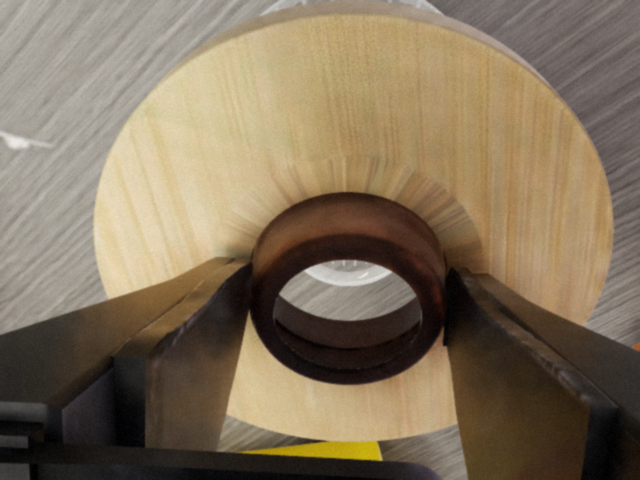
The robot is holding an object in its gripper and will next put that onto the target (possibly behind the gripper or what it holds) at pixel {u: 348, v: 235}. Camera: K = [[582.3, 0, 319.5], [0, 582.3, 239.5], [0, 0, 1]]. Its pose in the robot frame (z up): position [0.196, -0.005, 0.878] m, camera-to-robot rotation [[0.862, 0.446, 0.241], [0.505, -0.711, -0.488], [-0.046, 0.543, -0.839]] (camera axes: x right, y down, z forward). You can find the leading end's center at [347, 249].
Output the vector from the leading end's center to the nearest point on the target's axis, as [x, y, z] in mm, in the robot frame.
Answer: [-1.5, 2.6, 0.0]
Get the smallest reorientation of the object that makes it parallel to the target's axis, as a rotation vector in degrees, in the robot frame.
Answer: [0, 0, 0]
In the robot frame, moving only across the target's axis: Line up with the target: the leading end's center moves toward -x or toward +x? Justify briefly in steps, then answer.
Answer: Move to the right ≈ 0.1 mm, along [0.85, 0.52, 0.00]
Move away from the viewer ≈ -3.0 mm, along [0.52, -0.85, 0.00]
x: 0.1 × 0.85 + -3.0 × 0.52 = -1.5 mm
Answer: -x
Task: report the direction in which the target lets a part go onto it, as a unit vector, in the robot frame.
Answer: [0.00, 0.00, -1.00]
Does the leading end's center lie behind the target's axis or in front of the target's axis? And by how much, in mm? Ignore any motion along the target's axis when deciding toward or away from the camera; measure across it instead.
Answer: 3.0 mm behind
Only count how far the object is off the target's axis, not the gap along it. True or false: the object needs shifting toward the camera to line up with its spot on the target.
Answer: True
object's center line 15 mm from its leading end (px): [347, 285]
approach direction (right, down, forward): [0.05, -0.54, 0.84]
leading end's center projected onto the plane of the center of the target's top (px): [347, 245]
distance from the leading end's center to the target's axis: 3.0 mm
